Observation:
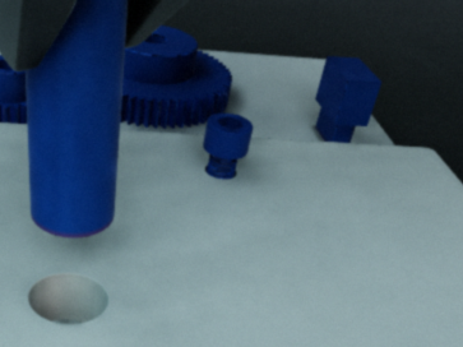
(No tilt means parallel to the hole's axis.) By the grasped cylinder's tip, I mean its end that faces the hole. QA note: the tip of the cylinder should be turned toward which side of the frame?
Left
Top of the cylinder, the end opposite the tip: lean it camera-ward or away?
Away
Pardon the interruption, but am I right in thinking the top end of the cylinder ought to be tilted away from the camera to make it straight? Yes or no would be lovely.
Yes
